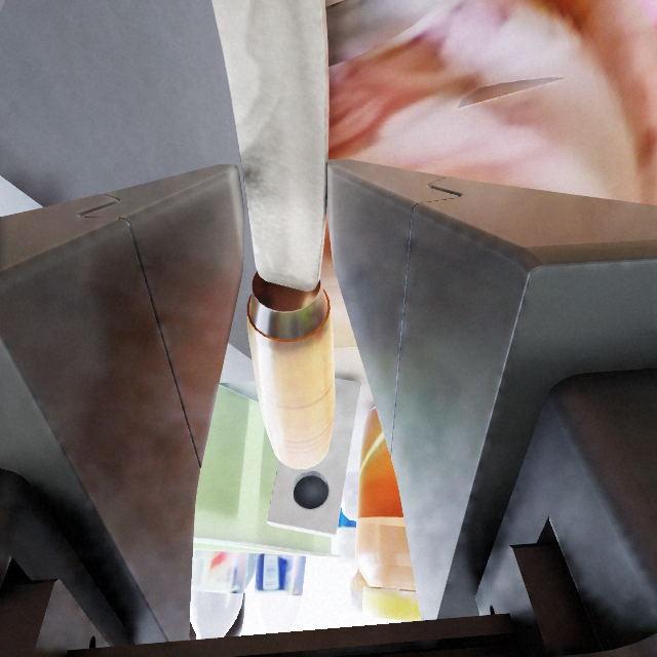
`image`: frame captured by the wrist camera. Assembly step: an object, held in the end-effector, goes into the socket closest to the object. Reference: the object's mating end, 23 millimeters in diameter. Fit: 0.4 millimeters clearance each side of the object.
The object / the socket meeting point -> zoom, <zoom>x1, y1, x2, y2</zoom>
<zoom>140, 280, 420, 560</zoom>
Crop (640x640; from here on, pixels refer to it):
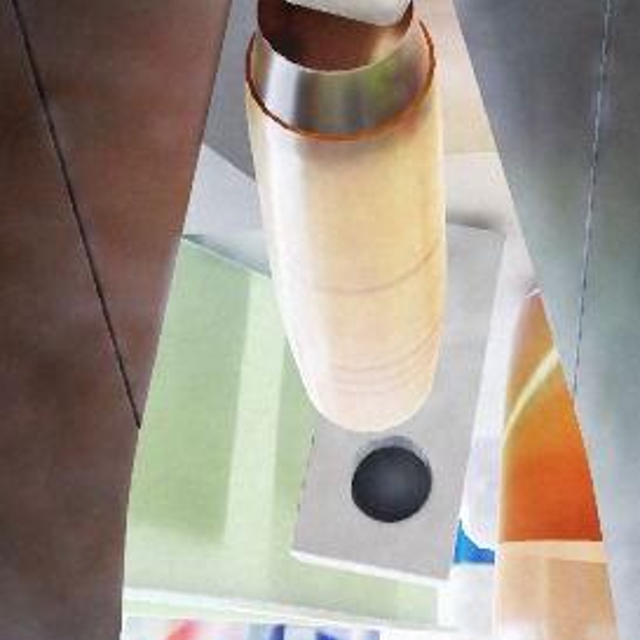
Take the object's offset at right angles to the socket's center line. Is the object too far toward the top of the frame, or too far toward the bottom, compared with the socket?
Too far toward the bottom
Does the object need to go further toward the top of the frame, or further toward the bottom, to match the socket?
Further toward the top
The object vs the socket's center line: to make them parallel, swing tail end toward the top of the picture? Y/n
no
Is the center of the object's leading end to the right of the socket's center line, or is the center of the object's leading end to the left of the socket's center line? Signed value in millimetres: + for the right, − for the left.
0
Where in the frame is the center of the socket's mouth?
(390, 478)
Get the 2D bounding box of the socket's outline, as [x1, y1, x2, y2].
[347, 434, 432, 523]
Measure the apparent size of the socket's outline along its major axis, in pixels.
89 px
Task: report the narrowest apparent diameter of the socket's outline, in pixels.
85 px
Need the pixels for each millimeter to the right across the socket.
3.6
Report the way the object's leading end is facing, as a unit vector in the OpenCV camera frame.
[0.00, 0.55, 0.83]
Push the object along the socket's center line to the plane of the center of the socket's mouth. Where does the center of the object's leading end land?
(391, 492)
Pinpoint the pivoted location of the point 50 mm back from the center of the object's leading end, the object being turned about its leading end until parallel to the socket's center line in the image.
(354, 284)
